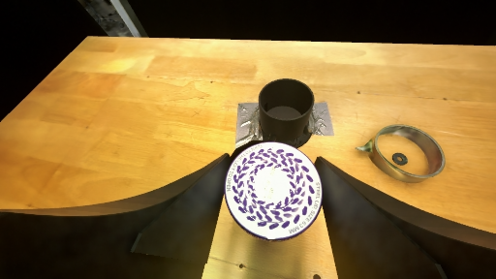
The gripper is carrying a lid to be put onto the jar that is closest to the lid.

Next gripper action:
Swing the lid's top 2° toward the bottom of the picture, pivoting on its leading end. Move the lid 7.2 mm to the left and 12.1 mm toward the top of the picture. Then slide it straight on.
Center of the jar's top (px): (261, 173)
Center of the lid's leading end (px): (271, 187)
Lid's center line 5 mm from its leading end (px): (271, 185)
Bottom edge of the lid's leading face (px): (275, 242)
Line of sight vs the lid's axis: 14°

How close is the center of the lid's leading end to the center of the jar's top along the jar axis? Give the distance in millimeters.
Unclear at this size: about 2 to 17 mm. A closer look would settle it.
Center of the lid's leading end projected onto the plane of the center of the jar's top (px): (271, 189)
